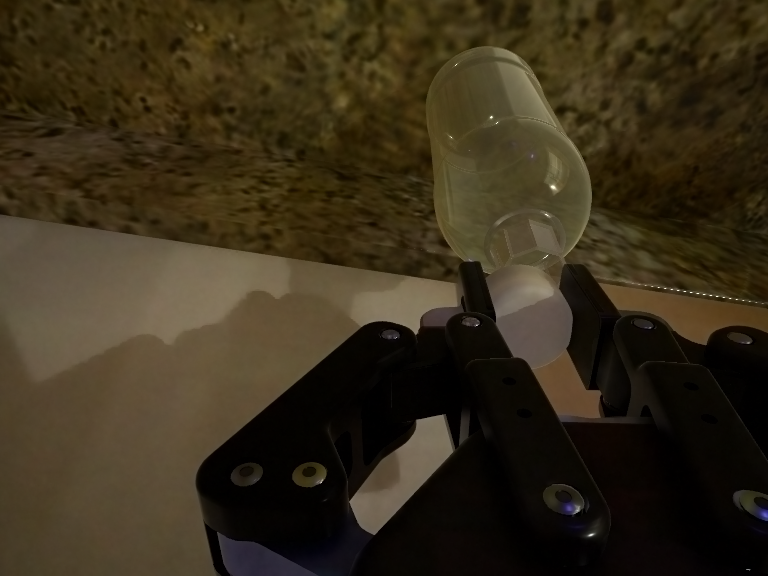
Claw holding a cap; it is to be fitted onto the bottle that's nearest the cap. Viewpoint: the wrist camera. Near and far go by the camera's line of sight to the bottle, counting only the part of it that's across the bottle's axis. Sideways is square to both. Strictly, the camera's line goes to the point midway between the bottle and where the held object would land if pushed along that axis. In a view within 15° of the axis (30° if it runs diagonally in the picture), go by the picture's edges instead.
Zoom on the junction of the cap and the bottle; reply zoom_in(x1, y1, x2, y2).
zoom_in(420, 190, 620, 390)
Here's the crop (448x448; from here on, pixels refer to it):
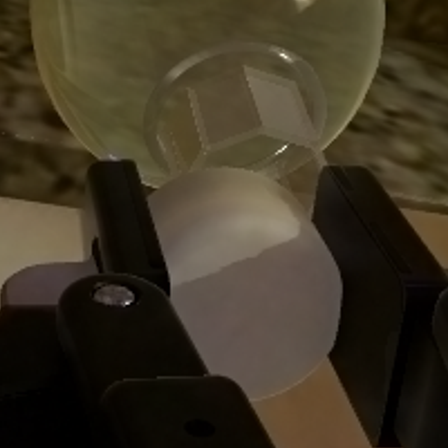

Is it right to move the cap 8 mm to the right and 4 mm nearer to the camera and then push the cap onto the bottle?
Not yet. Tilt the cap's tail end 4° to the left and 18° further from the camera, pivoting on its leading end. Then make that move, and guide it straight on.

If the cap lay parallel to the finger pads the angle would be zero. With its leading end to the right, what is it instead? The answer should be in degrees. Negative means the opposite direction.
1

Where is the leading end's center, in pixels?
(216, 258)

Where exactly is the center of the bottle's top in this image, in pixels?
(254, 190)

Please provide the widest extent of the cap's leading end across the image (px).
199

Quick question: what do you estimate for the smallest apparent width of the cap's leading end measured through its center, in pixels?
177

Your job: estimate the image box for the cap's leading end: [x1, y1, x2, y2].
[118, 166, 316, 346]

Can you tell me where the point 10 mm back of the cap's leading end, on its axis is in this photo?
(228, 287)

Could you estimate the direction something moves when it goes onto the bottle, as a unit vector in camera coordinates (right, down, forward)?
[0.03, -0.63, 0.77]

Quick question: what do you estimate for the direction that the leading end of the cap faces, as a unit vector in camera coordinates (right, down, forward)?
[0.07, -0.35, 0.93]

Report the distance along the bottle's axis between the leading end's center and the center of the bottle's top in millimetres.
8 mm

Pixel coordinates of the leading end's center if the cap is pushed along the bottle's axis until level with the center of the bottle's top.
(207, 224)
